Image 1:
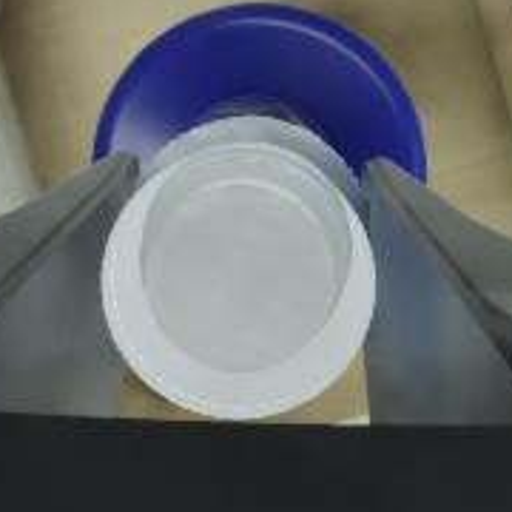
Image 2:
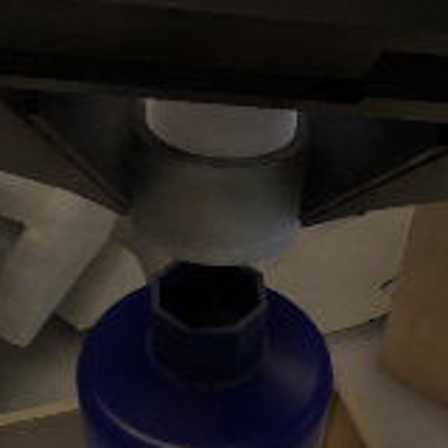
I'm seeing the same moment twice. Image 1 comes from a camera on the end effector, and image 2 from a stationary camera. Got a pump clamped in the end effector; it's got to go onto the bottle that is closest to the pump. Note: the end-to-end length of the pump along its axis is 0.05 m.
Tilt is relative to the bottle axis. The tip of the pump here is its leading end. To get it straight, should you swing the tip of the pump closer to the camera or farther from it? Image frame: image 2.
farther

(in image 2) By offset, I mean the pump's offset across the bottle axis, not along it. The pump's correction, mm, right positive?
-0.6 mm

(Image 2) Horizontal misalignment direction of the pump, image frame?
right

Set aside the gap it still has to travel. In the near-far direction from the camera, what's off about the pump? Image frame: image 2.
It's too near the camera.
